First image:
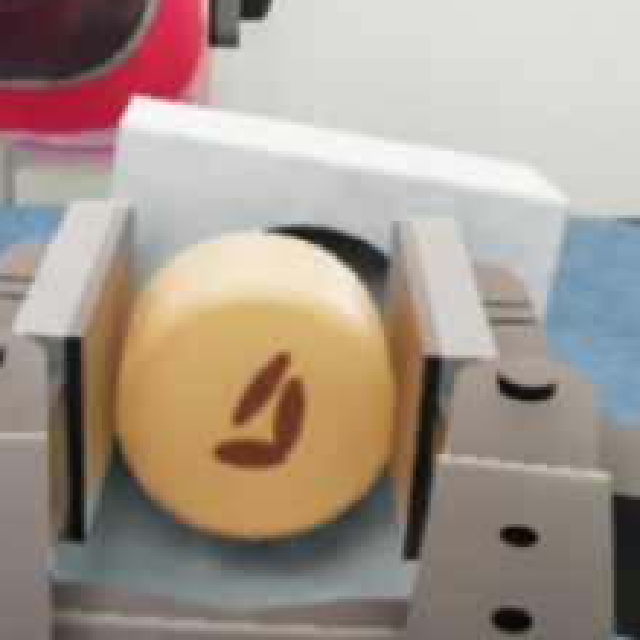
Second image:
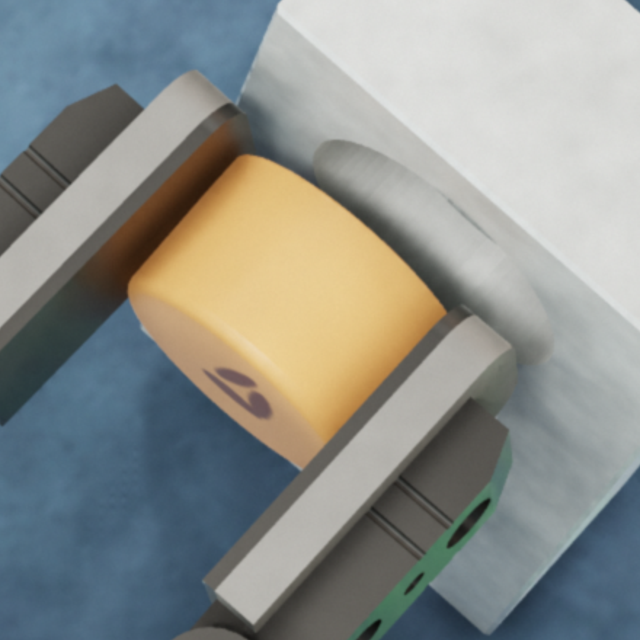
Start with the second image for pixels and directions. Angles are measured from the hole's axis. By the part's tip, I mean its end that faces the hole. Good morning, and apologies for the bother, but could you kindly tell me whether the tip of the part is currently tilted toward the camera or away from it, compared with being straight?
Toward

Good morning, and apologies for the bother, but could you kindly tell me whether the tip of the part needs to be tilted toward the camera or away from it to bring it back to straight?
Away

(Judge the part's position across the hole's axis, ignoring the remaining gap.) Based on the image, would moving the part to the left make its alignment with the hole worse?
Yes

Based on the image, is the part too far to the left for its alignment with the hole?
Yes
